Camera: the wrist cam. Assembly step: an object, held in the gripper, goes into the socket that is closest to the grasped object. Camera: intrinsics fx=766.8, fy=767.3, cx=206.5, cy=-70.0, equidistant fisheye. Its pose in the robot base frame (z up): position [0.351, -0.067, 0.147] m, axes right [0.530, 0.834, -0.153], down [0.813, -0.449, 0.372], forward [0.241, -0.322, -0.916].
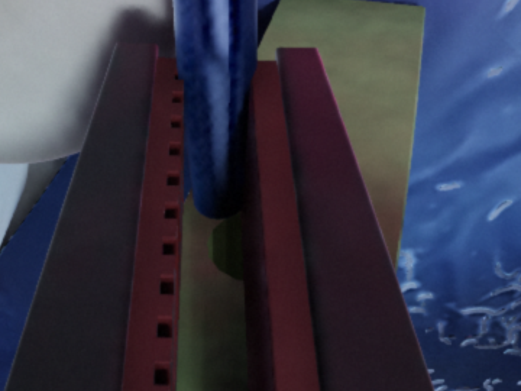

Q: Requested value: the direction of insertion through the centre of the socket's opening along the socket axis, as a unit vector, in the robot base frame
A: [0.85, -0.52, 0.00]
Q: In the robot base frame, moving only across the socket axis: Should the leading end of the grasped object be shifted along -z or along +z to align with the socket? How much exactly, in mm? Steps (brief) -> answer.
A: Move right ≈ 4.9 mm, along [0.52, 0.85, -0.11]
Move to the far side ≈ 2.3 mm, along [-0.06, -0.09, -0.99]
z: 4.9 × -0.11 + 2.3 × -0.99 = -2.8 mm
Answer: -z, 2.8 mm
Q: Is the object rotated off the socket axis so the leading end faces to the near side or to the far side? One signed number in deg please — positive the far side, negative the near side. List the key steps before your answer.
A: Leading end at (220, 208)
20 mm back along its center line: (216, 63)
If it were straight, that would be at (218, 68)
The difference has a component of 4.9 px to the far side
At about 5.01 px/mm, that's 4.9 / 5.01 = 1.0 mm
Its rear end leans asin(1.0 / 20) = 3° that way, so its leading end points to the near side
Answer: -3
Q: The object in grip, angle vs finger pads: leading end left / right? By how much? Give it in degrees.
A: right, 3 deg
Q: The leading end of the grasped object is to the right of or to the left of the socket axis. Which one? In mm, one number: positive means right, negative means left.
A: -4.9
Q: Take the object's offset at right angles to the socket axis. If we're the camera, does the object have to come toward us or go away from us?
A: away from us
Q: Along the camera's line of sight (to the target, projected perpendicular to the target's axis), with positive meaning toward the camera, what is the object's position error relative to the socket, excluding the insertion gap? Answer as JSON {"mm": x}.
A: {"mm": 2.3}
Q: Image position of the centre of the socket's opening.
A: (259, 245)
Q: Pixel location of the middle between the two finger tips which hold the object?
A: (214, 145)
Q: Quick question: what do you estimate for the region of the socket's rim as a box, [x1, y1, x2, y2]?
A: [207, 211, 310, 282]
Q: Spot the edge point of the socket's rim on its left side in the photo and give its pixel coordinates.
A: (206, 244)
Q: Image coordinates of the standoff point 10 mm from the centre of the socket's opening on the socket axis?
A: (261, 188)
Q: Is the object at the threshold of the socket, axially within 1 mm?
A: no
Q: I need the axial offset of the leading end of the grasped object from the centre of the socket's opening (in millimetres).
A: 8.7 mm
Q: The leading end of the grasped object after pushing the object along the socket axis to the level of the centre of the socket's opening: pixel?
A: (220, 257)
